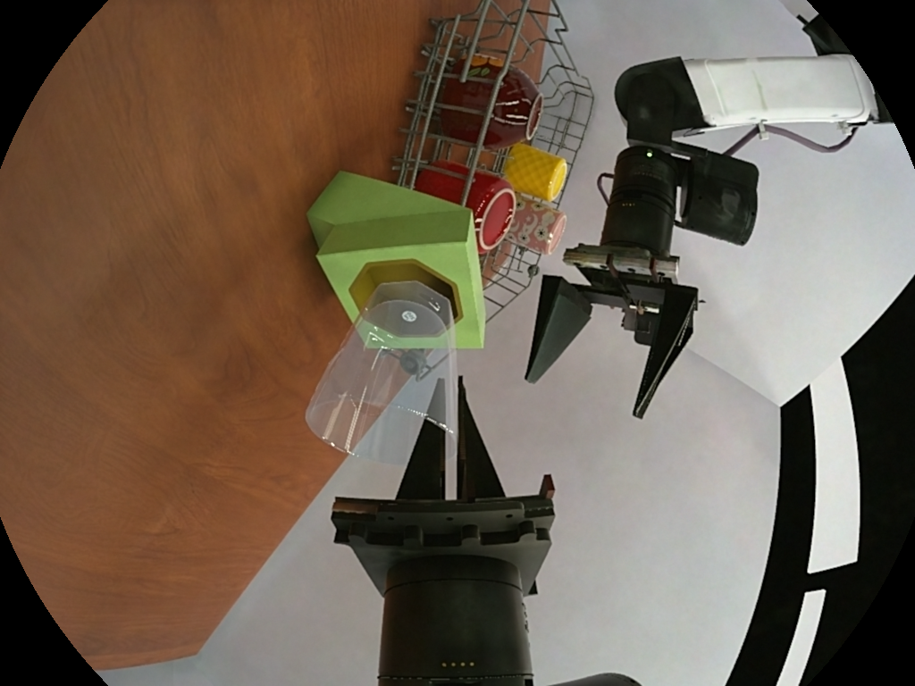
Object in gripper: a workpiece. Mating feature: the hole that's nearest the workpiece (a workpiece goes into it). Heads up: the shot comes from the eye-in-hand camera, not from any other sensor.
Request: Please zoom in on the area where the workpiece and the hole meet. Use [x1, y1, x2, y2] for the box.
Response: [270, 180, 580, 490]
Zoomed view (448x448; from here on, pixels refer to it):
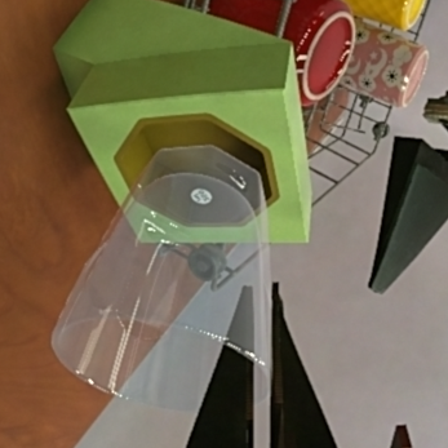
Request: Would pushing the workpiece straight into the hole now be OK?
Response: Not yet. Tilt the workpiece's back end 4 degrees farther from the camera, pivoting on its leading end. Shift the workpiece 4.9 mm left. Then slide it straight in.
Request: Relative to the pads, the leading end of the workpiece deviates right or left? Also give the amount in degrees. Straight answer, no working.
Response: Right, 6 degrees
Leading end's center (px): (202, 193)
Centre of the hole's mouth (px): (195, 177)
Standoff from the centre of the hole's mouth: 9.2 mm
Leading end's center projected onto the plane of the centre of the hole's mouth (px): (205, 179)
